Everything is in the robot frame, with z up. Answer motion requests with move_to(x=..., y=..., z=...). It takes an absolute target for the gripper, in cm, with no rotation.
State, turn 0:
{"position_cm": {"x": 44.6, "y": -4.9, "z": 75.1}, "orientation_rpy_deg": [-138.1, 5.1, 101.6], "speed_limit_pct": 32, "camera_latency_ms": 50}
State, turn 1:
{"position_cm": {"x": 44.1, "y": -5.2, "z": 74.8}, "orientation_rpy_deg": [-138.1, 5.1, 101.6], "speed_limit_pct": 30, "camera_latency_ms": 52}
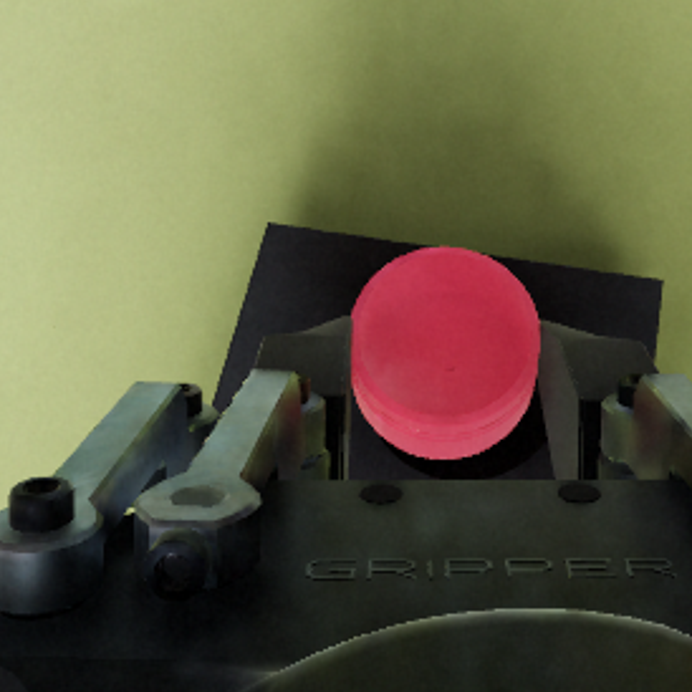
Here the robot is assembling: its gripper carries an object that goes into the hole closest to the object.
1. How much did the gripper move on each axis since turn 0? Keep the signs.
{"x": -0.5, "y": -0.3, "z": -0.3}
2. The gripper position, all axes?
{"x": 44.1, "y": -5.2, "z": 74.8}
